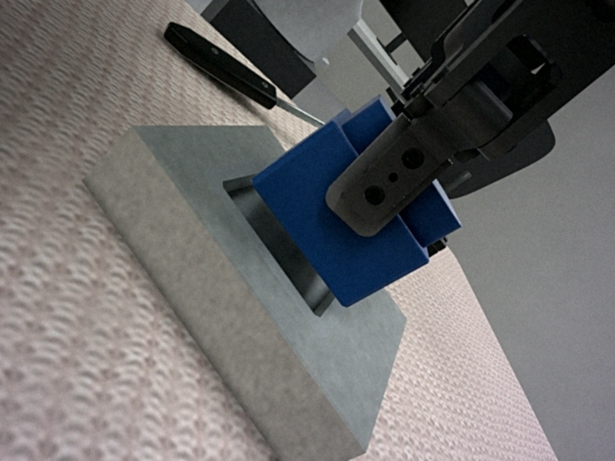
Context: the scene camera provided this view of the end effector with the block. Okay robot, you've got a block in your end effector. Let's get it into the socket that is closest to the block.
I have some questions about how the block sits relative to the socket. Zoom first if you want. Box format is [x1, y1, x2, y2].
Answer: [170, 90, 420, 340]
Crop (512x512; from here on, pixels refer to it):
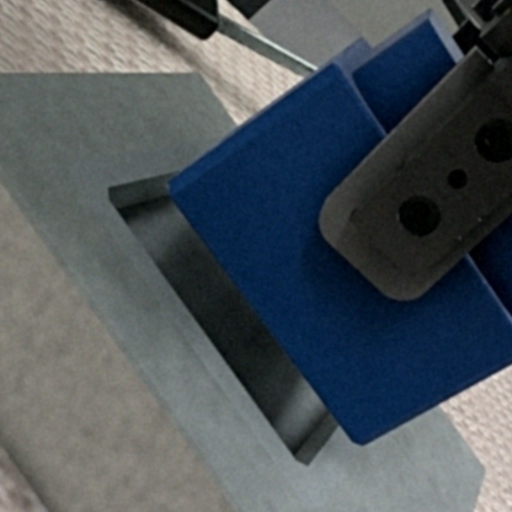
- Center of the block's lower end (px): (288, 273)
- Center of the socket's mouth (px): (261, 292)
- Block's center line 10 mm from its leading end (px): (327, 248)
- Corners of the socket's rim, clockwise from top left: (100, 188), (230, 158), (382, 369), (304, 471)
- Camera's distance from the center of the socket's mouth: 19.2 cm
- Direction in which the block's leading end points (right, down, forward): [-0.80, 0.51, 0.32]
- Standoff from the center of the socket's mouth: 7.3 mm
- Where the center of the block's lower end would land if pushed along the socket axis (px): (263, 292)
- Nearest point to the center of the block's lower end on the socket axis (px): (287, 273)
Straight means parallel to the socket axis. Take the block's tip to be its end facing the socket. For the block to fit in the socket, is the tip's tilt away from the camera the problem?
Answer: No
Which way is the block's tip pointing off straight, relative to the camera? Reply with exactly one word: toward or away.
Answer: toward
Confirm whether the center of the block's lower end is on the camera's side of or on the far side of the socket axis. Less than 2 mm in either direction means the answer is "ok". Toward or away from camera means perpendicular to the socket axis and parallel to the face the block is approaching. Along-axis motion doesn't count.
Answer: ok
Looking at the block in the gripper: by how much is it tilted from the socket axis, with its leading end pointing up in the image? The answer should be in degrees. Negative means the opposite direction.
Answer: 3.4
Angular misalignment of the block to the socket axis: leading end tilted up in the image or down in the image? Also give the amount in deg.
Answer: Up, 3.4°
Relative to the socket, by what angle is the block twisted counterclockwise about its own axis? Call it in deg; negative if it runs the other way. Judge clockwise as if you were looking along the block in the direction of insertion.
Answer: 10.9
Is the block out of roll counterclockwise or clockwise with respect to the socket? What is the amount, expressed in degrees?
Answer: Counterclockwise, 10.9°
